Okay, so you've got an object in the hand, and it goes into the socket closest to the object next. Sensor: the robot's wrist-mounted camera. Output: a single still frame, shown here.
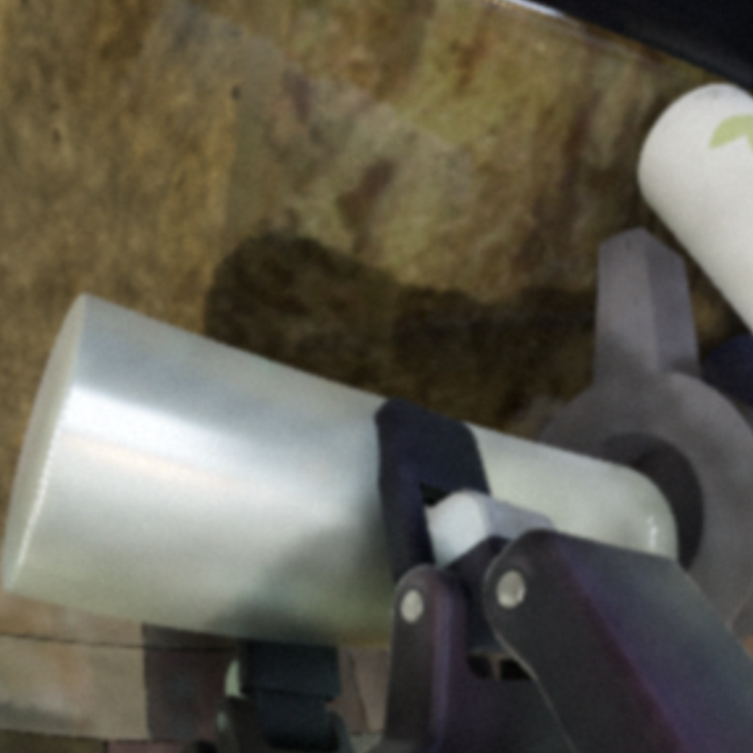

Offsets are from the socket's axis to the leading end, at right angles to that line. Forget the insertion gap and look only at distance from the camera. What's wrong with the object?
Too far from the camera.
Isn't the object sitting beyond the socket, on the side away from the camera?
Yes
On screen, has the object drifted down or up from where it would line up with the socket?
Down
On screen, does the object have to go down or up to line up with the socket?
Up
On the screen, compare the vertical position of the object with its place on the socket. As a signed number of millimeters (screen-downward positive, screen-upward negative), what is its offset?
+10.6 mm
